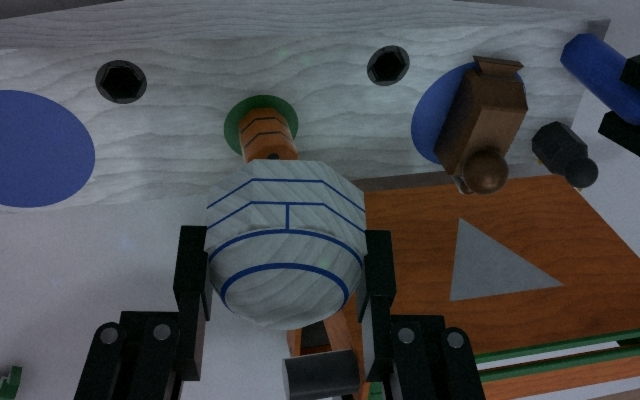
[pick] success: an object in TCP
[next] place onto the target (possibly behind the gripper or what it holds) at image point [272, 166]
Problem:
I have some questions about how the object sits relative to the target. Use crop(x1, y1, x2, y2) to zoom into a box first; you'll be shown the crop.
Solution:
crop(140, 60, 480, 400)
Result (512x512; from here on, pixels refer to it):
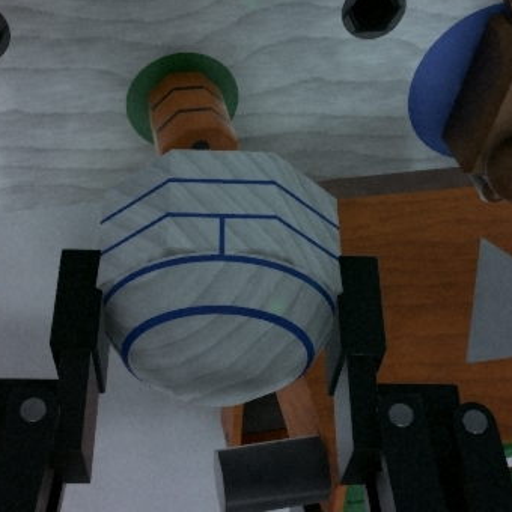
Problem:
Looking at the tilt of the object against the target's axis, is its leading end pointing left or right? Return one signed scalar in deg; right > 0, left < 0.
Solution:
13.3
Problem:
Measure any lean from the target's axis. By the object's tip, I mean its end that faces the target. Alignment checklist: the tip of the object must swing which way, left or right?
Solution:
left
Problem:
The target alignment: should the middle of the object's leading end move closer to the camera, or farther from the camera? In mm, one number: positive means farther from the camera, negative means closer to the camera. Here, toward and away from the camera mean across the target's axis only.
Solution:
4.8
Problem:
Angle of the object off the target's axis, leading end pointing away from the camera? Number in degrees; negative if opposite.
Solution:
-10.0
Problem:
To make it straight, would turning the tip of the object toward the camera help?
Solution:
No
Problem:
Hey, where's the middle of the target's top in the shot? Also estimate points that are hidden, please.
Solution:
(200, 160)
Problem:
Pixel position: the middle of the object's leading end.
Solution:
(219, 223)
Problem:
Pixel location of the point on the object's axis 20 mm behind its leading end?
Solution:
(218, 325)
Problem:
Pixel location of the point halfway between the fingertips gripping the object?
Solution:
(219, 281)
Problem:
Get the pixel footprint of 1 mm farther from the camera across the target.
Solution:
4.1
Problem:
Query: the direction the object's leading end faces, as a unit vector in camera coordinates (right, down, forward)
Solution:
[-0.02, -0.79, 0.61]
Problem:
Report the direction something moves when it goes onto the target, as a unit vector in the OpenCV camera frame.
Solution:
[-0.23, -0.63, 0.74]
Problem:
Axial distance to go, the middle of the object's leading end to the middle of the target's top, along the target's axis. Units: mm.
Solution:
24.6 mm
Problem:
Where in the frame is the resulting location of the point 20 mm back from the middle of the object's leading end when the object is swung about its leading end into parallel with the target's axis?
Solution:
(243, 306)
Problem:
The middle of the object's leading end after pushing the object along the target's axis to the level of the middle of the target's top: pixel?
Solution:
(196, 140)
